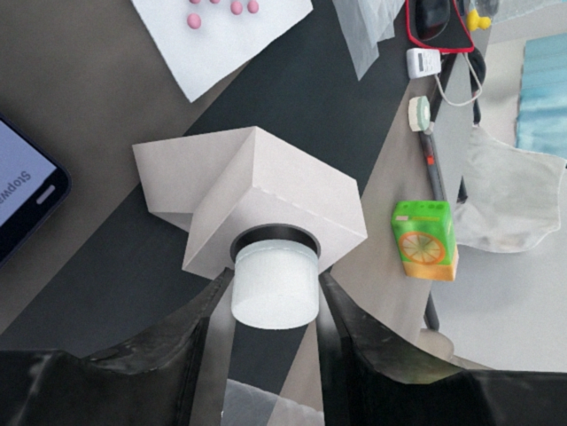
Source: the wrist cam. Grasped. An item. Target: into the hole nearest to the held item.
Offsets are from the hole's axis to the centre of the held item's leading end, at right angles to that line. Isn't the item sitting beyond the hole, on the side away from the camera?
Yes

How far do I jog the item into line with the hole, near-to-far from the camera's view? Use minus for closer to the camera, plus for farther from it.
-1.9 mm

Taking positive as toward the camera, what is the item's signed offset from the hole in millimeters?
-1.9 mm

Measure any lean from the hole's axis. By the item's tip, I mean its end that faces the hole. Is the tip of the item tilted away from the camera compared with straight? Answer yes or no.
no

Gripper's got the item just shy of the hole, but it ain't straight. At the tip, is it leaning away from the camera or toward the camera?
Toward
